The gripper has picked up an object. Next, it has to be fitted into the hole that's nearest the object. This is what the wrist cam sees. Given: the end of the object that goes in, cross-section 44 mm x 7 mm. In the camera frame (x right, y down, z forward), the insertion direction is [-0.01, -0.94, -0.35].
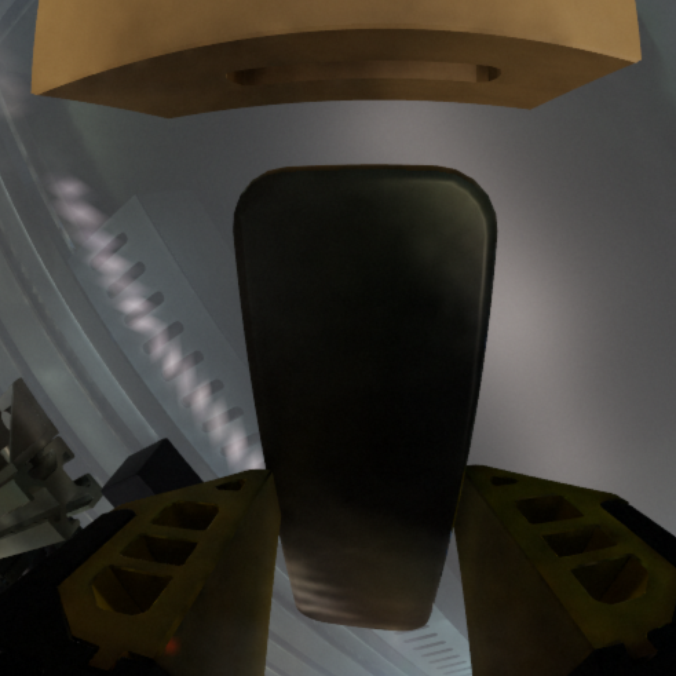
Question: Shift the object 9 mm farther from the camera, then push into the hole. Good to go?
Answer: No. Tilt the object's rear end 4 deg closer to the camera, pivoting on its leading end. Twist it 4 deg clockwise, as seen from its rear end. Then make that move, and slide it straight in.

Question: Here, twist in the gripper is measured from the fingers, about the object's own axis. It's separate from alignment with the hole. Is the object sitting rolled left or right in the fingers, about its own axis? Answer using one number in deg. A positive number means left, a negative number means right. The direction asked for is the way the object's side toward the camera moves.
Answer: 9
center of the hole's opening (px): (362, 70)
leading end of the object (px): (360, 164)
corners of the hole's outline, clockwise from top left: (218, 73), (507, 68), (491, 83), (241, 87)
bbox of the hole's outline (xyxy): [218, 68, 507, 87]
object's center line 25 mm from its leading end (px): (361, 311)
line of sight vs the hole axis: 74 deg
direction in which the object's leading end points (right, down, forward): [-0.02, -0.91, -0.41]
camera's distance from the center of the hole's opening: 7.9 cm
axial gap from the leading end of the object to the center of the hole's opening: 18 mm
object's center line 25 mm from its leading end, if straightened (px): (360, 315)
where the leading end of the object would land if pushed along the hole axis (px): (359, 55)
